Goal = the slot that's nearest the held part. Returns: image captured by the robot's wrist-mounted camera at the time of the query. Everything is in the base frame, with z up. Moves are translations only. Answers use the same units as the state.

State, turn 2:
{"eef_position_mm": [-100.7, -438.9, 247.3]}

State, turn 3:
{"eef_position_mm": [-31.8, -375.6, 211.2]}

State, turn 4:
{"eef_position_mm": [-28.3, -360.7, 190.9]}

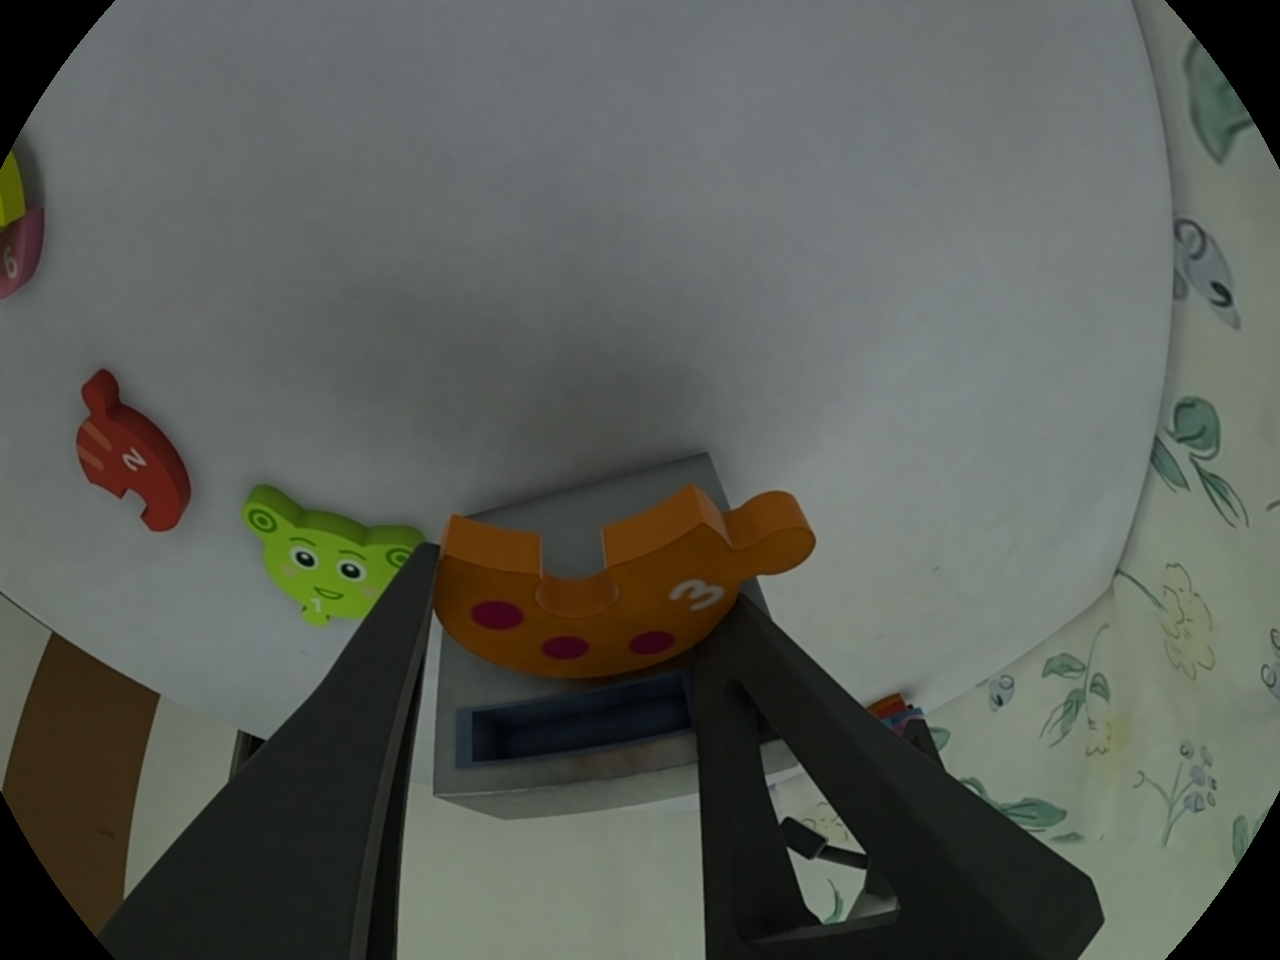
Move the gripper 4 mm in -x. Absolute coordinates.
[-32.3, -360.7, 190.9]
